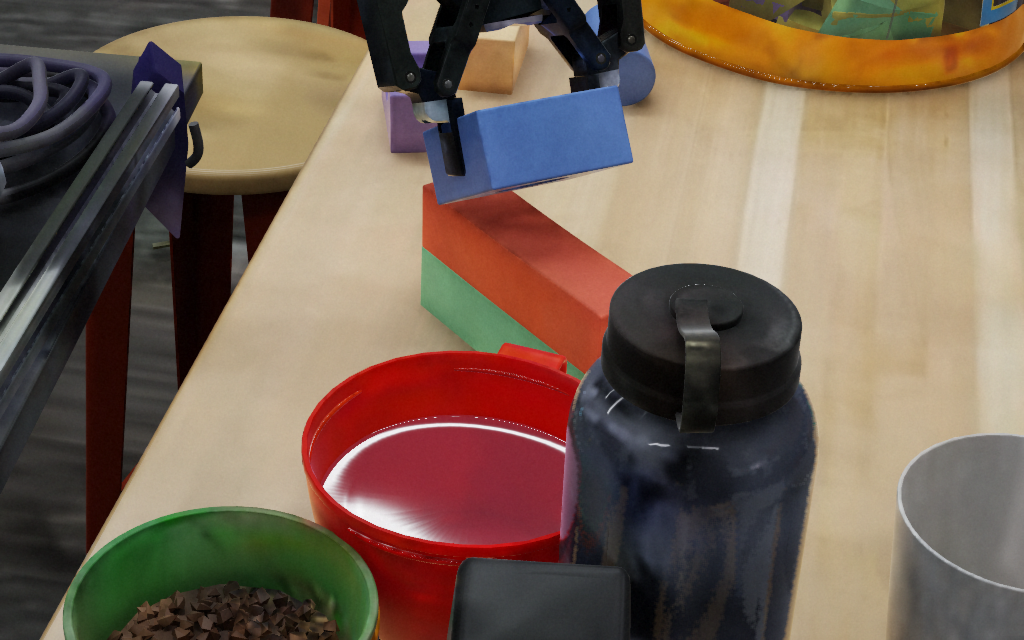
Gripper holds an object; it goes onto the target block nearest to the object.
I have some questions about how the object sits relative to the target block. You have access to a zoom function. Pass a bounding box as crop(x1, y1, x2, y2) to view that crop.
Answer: crop(300, 0, 820, 520)
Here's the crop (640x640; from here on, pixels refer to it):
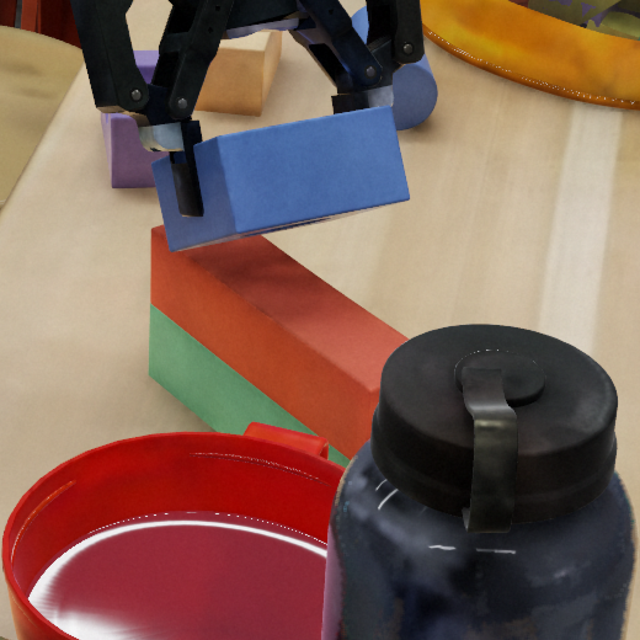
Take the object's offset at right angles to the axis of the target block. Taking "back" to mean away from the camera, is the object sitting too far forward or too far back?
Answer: too far back
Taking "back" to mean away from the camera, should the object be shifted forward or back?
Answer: forward
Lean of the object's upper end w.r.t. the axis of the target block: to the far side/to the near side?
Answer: far side
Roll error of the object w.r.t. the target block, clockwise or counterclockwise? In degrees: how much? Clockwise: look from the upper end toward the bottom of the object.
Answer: 10.5° clockwise
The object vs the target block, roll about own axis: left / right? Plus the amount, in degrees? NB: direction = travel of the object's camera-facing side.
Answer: 10.5° left
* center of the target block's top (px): (291, 292)
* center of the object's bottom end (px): (287, 227)
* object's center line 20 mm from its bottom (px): (277, 177)
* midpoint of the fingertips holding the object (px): (283, 216)
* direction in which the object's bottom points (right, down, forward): [0.20, 0.98, 0.04]
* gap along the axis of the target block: 27.7 mm
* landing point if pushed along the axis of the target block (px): (284, 286)
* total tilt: 34.0°
